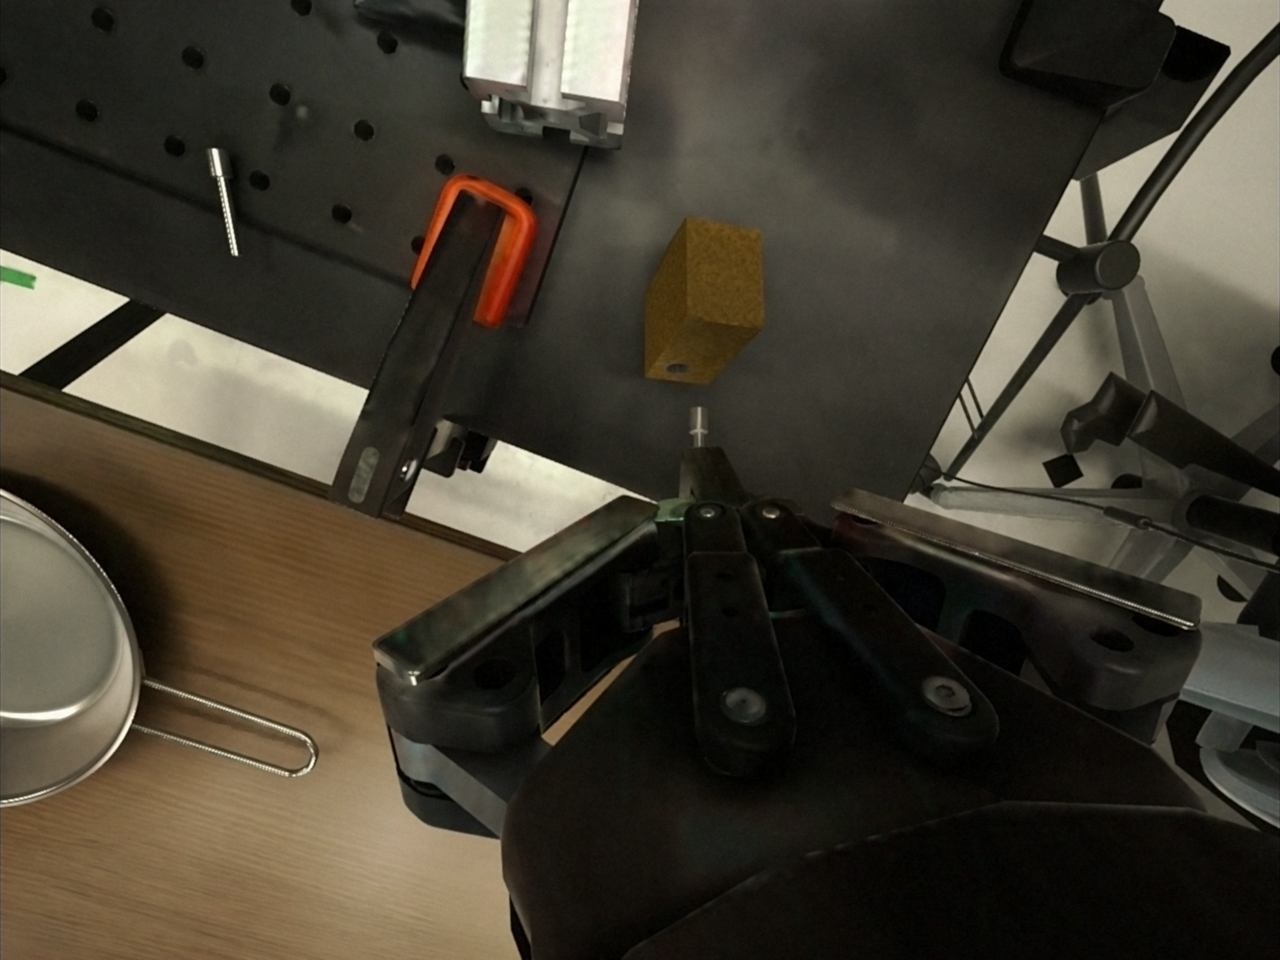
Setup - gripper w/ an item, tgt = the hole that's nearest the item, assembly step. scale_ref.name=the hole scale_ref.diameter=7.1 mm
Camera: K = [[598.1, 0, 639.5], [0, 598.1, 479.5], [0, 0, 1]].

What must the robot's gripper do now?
Shift the item 6.1 mm left and 2.3 mm toward the camera. Then push it straight in.
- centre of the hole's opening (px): (677, 368)
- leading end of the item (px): (698, 409)
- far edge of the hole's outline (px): (678, 373)
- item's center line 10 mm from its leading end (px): (698, 441)
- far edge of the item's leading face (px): (698, 412)
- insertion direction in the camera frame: [0.01, -0.97, 0.23]
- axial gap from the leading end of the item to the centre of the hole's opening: 12.5 mm
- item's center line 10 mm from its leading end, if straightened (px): (698, 441)
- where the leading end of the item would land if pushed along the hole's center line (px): (697, 371)
